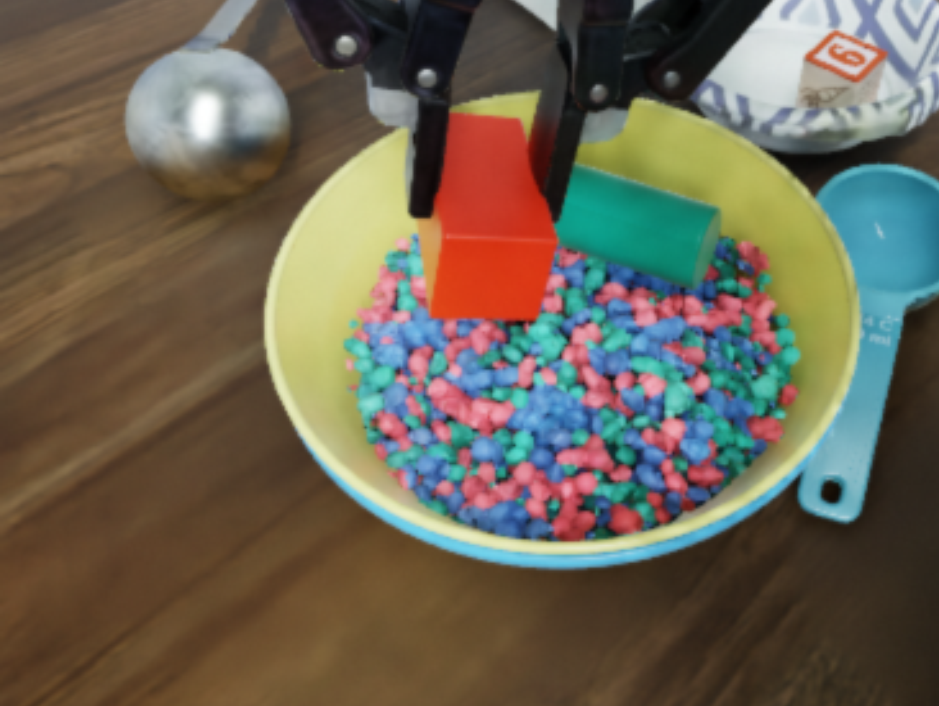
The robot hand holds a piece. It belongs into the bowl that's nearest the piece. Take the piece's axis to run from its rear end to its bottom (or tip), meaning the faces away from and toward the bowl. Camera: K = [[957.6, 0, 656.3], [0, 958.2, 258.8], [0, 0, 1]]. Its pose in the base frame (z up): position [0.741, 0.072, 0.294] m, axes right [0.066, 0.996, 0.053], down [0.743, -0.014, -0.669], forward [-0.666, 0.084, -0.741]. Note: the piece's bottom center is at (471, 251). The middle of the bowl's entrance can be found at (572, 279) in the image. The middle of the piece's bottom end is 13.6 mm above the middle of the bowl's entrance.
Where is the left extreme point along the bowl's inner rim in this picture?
(279, 301)
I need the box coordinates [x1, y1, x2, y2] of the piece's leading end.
[411, 187, 538, 322]
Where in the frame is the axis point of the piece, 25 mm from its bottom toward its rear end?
(483, 180)
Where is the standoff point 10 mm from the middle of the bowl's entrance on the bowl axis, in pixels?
(571, 256)
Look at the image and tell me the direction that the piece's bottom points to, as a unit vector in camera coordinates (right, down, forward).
[-0.25, 0.77, 0.59]
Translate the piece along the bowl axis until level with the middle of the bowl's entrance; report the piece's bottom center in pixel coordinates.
(475, 281)
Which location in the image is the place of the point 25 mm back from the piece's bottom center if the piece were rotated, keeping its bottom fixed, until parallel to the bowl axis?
(462, 188)
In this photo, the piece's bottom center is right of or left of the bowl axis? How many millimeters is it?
Left, 28.9 mm
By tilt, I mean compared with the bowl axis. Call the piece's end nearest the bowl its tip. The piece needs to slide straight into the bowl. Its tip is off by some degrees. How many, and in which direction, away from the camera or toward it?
9 degrees, toward the camera.
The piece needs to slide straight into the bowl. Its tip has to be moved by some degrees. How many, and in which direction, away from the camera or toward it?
9 degrees, away from the camera.
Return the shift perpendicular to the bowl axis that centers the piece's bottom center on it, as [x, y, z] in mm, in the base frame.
[-0.5, 28.9, 0.0]
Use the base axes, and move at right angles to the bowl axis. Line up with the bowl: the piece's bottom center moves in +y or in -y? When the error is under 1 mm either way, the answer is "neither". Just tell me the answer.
+y
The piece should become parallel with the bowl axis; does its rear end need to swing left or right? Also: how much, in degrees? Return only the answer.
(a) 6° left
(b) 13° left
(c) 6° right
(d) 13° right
b
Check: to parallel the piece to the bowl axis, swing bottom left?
No
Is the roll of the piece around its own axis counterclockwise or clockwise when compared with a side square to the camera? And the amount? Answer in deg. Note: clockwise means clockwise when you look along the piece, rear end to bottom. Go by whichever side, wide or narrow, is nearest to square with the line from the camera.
Counterclockwise, 13°
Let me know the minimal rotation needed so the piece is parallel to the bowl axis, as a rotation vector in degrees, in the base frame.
[12, 10, 0]
